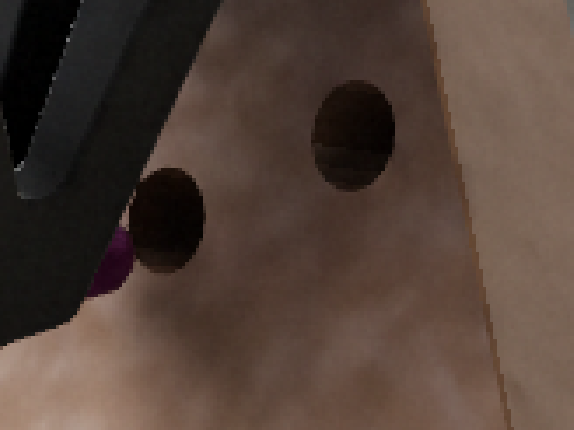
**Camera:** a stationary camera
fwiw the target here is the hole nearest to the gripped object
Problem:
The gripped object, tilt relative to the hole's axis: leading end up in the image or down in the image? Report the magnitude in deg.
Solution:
12° up
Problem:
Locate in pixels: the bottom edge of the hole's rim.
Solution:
[159, 274]
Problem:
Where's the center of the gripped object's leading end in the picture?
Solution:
[115, 251]
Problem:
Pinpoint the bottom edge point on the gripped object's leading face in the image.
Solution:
[117, 290]
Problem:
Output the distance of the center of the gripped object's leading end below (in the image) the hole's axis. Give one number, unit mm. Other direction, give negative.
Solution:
3
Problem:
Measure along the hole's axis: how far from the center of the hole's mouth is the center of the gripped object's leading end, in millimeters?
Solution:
3 mm
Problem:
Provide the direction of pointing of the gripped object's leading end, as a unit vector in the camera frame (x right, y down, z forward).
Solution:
[0.75, -0.13, 0.65]
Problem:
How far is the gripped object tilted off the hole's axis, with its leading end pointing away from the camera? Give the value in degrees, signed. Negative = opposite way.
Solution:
-2
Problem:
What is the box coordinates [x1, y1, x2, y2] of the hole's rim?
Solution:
[128, 167, 204, 273]
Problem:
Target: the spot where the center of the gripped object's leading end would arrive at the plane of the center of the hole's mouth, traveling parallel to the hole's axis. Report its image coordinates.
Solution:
[138, 254]
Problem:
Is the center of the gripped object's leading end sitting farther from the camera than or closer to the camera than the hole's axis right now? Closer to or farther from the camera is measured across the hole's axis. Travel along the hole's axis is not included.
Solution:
Farther
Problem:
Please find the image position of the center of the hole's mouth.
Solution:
[166, 220]
